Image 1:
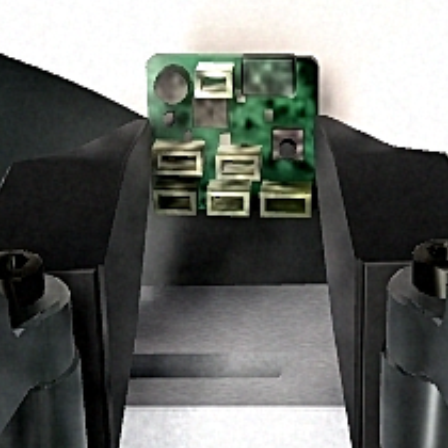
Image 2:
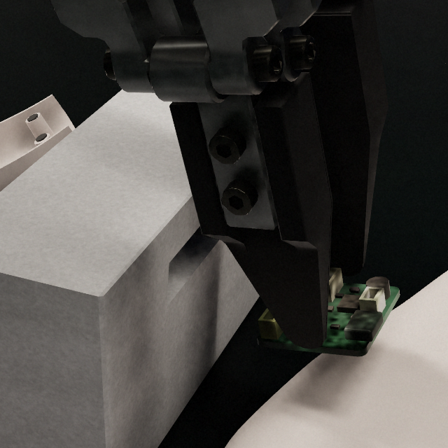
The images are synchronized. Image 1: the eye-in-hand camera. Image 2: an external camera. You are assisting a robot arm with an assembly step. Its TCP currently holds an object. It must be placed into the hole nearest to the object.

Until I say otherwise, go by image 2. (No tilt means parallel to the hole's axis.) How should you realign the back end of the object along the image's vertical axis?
Tilt it down
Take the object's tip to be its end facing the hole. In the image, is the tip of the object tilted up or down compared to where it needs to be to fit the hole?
down
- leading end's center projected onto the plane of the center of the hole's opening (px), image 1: (240, 357)
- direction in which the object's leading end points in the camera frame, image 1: [0.01, 0.94, 0.33]
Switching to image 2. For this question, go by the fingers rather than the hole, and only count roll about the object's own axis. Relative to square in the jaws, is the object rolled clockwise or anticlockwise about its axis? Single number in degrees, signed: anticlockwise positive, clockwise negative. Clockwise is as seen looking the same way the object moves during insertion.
-7
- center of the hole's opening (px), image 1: (190, 365)
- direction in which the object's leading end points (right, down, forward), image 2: [-0.91, -0.05, 0.41]
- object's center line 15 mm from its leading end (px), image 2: (344, 308)
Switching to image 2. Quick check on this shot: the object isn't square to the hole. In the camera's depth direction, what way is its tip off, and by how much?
Away from the camera, 9°
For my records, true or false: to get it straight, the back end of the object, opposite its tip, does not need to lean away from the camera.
False
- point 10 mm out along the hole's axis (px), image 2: (237, 262)
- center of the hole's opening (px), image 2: (194, 252)
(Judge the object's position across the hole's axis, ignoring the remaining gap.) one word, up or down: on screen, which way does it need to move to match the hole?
up
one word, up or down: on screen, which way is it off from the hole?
down
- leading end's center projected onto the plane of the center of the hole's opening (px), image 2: (181, 280)
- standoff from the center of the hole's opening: 21.4 mm
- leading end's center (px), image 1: (234, 213)
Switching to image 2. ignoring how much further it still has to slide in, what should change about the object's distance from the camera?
make it farther
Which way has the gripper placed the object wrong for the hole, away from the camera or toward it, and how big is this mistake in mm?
Toward the camera, 3.8 mm.
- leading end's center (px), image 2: (276, 302)
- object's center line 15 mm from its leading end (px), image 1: (231, 115)
